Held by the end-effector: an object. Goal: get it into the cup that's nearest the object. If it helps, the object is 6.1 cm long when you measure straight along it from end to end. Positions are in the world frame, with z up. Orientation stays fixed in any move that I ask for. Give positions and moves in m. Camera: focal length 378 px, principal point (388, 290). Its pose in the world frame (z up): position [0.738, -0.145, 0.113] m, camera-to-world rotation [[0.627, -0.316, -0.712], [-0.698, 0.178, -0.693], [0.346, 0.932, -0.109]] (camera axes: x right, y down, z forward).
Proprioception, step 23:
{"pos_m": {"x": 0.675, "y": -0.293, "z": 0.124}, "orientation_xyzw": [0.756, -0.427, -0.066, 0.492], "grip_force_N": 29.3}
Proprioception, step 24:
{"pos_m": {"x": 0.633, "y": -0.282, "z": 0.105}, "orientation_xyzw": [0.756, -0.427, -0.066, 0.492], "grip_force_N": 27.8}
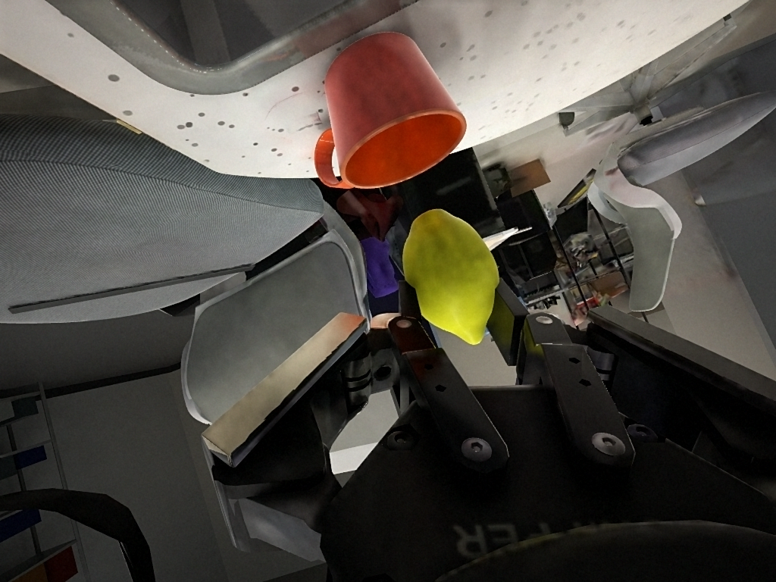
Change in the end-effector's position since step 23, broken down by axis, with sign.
{"x": -0.042, "y": 0.011, "z": -0.019}
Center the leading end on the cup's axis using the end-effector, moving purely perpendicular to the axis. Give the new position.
{"x": 0.635, "y": -0.279, "z": 0.105}
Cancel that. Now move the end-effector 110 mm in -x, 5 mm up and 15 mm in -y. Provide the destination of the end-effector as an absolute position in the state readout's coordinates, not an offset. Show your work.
Now at {"x": 0.633, "y": -0.282, "z": 0.105}
Move by {"x": -0.110, "y": -0.015, "z": 0.005}
x: 0.633 - 0.110 = 0.523
y: -0.282 - 0.015 = -0.297
z: 0.105 + 0.005 = 0.110
Final answer: {"x": 0.523, "y": -0.297, "z": 0.110}
